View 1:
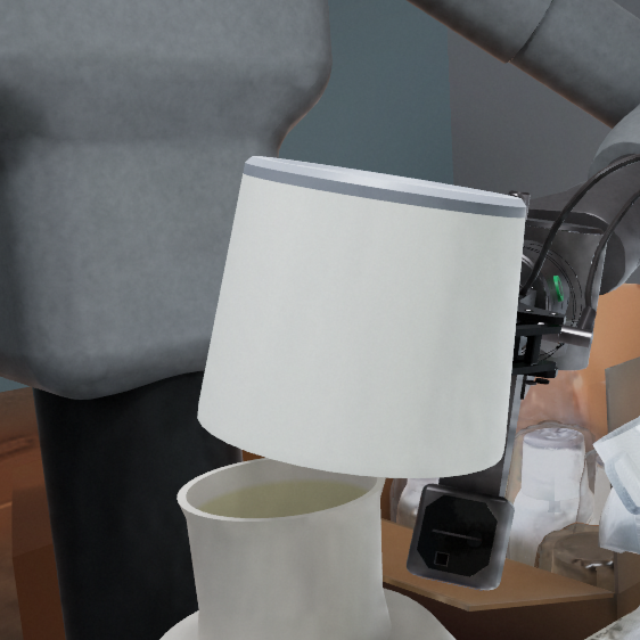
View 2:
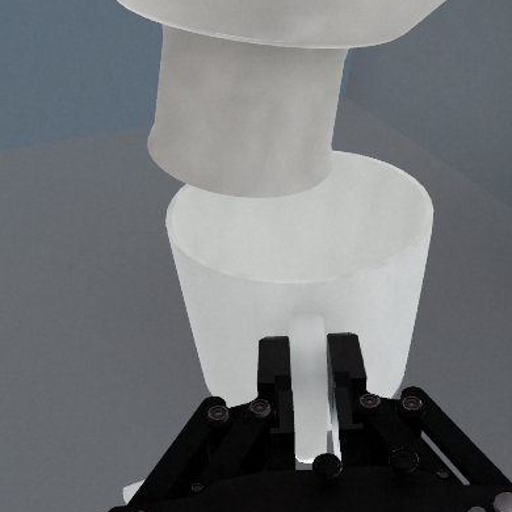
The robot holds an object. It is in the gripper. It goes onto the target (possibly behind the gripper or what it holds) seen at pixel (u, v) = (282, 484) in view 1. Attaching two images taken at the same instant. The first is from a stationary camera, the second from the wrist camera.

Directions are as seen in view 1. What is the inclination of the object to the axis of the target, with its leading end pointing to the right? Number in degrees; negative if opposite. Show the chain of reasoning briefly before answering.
Leading end at (353, 428)
50 mm back along its center line: (376, 263)
If it were straight, that would be at (342, 262)
The difference has a component of 33.8 px to the right
At about 3.46 px/mm, that's 33.8 / 3.46 = 9.8 mm
Its tail end leans asin(9.8 / 50) = 11° that way, so its leading end points to the left
Answer: -11

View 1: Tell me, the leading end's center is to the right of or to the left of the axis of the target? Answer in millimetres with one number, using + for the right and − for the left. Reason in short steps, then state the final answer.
Leading end at (353, 428), target at (282, 484)
Gap along the axis ≈ 16.8 mm
Pushed straight on, it lands at (357, 482)
Its miss has a component of 74.3 px to the right
Scale that way ≈ 3.35 px/mm
Offset = 74.3 / 3.35 = 22.2 mm
Answer: +22.2
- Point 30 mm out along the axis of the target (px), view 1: (275, 388)
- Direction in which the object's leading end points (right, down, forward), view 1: [-0.16, 0.97, 0.18]
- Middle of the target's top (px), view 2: (240, 147)
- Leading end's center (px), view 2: (299, 204)
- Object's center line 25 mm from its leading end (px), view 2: (301, 265)
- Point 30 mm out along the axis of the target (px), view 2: (231, 221)
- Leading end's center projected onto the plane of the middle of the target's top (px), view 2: (307, 161)

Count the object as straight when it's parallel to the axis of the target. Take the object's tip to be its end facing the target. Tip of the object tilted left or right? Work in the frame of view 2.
Left

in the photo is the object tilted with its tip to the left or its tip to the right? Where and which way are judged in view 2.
left

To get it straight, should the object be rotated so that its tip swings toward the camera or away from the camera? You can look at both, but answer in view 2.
Toward the camera
